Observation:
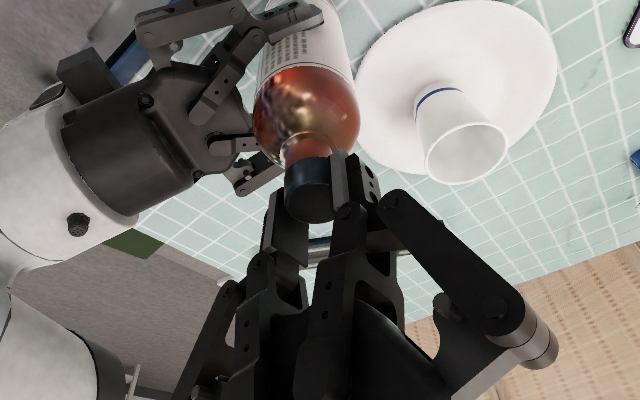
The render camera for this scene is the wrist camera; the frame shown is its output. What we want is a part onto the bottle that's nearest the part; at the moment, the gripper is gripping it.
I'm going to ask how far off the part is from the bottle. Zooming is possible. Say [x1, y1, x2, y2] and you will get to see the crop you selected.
[260, 120, 370, 230]
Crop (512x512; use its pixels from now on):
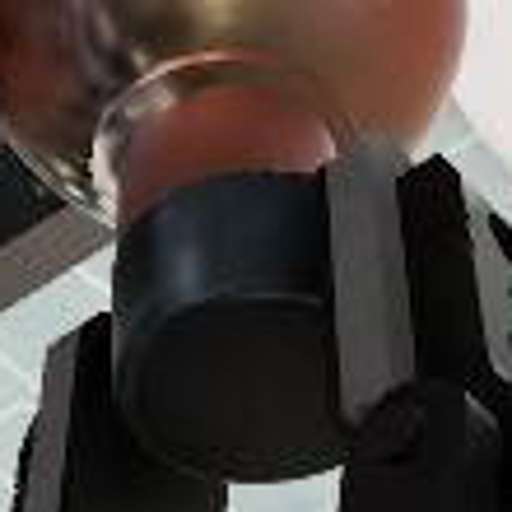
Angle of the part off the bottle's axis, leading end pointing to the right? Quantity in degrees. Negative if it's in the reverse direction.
0
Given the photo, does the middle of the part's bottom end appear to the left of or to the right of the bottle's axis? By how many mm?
right, 2.5 mm
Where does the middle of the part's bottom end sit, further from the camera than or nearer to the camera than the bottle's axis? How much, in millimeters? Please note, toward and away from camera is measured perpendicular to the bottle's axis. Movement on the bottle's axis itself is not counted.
nearer, 3.0 mm
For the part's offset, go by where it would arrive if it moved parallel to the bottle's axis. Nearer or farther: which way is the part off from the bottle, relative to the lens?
Nearer
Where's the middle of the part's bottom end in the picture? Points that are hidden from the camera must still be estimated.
[257, 278]
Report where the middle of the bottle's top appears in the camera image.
[232, 258]
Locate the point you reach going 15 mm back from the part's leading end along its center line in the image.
[266, 385]
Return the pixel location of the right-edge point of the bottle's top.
[348, 250]
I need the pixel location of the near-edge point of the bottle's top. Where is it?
[226, 169]
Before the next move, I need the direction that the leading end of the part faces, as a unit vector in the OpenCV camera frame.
[-0.07, -0.74, 0.67]
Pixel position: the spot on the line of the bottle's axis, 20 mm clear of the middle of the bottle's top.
[240, 396]
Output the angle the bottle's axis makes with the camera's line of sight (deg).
44°
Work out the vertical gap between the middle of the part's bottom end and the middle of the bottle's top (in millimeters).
6.5 mm
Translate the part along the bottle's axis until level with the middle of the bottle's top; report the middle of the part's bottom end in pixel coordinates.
[254, 236]
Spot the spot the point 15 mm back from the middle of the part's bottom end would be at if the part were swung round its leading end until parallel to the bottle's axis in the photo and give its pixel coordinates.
[265, 385]
